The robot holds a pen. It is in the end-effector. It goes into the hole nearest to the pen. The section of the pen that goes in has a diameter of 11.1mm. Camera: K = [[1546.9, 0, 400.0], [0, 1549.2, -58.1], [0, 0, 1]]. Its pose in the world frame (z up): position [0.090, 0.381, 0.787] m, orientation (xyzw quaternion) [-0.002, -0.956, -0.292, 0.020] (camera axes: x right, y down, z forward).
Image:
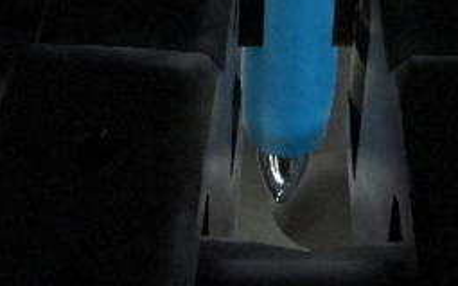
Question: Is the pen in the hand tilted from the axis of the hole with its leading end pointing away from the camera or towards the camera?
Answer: towards
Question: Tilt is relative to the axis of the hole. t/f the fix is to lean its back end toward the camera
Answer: true
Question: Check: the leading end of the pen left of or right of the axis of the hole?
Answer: left
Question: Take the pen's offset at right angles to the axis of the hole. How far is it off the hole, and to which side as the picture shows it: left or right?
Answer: 6 mm to the left
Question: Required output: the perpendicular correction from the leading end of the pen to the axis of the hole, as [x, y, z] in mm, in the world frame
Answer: [-6.1, 0.3, -0.1]
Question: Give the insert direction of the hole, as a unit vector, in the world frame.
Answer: [0.05, 0.97, -0.22]
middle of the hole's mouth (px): (329, 201)
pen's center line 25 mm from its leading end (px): (288, 52)
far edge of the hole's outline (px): (331, 153)
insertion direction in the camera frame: [-0.07, 0.69, 0.72]
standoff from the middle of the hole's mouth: 2 mm
